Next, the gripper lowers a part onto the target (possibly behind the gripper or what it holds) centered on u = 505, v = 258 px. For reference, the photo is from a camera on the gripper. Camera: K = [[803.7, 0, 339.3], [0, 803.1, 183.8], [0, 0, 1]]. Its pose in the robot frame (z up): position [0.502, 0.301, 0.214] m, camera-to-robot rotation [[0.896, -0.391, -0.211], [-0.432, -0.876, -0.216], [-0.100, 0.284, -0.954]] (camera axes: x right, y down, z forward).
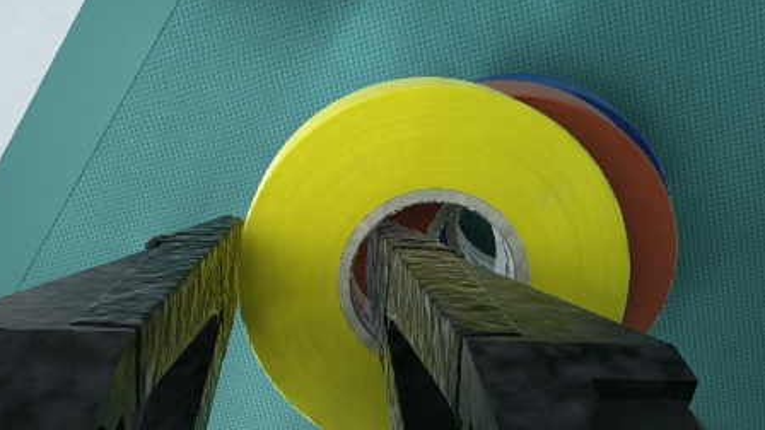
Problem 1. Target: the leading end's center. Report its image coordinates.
[423, 253]
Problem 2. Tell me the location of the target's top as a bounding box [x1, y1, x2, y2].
[341, 93, 678, 404]
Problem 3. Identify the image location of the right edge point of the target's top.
[680, 238]
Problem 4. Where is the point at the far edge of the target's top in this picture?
[522, 405]
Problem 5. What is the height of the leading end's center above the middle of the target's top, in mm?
8.4 mm
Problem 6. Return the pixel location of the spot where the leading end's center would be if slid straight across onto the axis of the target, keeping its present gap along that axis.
[509, 272]
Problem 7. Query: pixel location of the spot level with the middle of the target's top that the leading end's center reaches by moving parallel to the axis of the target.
[423, 240]
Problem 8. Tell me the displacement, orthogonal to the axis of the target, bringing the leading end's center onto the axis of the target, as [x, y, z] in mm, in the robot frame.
[15.2, -11.3, 0.0]
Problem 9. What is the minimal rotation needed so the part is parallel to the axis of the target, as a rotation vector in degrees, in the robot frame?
[2, -7, 0]
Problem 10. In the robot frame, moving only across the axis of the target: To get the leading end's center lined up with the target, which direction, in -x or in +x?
+x
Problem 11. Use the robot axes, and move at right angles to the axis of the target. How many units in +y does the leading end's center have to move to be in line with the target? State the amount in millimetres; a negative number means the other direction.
-11.3
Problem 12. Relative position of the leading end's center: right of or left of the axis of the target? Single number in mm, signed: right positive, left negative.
-17.8
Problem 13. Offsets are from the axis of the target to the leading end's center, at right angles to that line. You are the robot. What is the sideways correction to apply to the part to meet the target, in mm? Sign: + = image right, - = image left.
+17.8 mm
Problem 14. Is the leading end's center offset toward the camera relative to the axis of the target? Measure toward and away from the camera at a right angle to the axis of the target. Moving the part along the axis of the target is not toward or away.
yes
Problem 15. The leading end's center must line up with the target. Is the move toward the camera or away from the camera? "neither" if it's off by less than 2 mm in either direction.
away
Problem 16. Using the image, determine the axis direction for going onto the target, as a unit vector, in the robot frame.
[0.00, 0.00, -1.00]
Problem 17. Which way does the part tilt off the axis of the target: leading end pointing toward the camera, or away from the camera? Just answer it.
away
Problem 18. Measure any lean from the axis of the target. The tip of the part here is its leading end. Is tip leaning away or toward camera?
away
